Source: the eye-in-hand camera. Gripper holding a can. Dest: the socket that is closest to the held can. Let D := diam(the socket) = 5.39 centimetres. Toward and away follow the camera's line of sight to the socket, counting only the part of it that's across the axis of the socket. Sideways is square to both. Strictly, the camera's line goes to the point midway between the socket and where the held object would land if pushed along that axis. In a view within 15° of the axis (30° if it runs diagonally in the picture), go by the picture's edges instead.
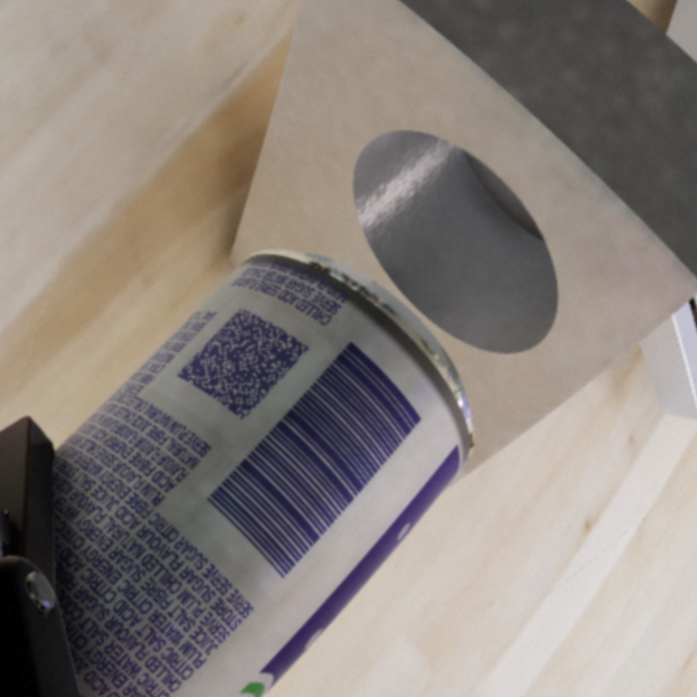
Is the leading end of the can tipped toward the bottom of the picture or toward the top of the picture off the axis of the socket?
Up
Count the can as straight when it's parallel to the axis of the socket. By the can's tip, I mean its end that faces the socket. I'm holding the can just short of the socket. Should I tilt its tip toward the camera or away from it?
Away from the camera.
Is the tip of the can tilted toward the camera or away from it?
toward
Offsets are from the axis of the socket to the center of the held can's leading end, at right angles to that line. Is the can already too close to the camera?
Yes
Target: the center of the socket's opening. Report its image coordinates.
(450, 246)
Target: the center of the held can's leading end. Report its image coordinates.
(369, 346)
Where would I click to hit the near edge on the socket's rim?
(509, 187)
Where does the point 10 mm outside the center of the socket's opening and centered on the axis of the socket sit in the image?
(420, 274)
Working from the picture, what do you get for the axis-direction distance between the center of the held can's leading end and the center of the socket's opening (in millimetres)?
36.1 mm
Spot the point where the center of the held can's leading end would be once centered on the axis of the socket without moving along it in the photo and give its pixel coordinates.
(335, 351)
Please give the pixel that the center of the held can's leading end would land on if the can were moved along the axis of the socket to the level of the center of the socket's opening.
(487, 235)
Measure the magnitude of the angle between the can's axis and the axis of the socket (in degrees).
7 deg
